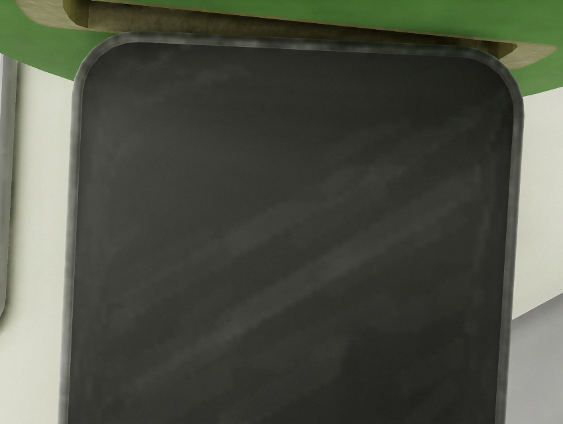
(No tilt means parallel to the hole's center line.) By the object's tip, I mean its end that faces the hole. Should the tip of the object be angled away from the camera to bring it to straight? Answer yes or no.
yes
